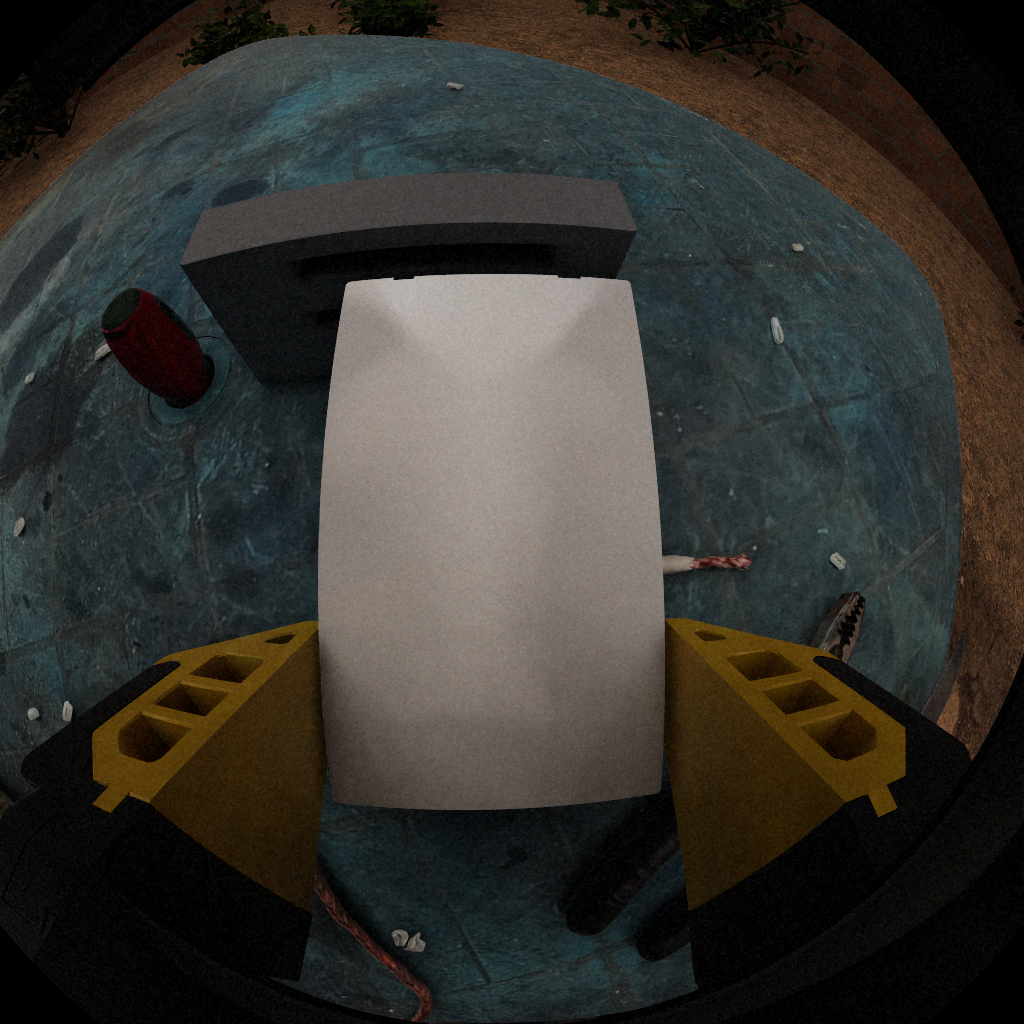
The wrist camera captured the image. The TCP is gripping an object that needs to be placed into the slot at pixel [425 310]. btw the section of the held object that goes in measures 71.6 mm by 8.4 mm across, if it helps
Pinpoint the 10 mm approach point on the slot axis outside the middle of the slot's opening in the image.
(426, 335)
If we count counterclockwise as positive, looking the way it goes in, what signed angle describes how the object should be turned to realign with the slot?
-5°
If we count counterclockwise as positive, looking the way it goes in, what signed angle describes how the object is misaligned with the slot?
5°
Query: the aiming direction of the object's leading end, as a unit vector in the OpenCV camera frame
[-0.03, -0.99, 0.17]
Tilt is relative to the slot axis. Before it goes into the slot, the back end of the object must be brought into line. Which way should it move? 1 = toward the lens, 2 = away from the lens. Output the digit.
1
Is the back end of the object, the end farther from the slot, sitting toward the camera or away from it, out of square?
Away from it
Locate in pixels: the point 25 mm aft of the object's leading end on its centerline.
(487, 365)
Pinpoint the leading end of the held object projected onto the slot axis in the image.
(426, 342)
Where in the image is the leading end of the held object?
(487, 281)
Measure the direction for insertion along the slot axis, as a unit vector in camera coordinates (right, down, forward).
[-0.11, -0.97, 0.23]
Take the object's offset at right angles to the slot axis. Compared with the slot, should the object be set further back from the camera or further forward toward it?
Further back
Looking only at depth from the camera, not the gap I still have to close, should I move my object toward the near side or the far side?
Toward the far side.
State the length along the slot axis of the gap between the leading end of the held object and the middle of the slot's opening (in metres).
0.013
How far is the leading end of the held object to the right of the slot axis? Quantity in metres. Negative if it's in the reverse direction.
0.018
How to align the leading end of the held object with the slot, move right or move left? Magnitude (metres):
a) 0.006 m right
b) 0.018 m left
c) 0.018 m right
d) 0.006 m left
b
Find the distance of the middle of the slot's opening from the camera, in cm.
14.6 cm
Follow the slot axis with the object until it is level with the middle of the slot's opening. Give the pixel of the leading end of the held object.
(483, 248)
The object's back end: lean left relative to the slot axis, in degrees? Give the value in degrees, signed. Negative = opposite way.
4
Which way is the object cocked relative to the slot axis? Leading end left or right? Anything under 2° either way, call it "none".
Right
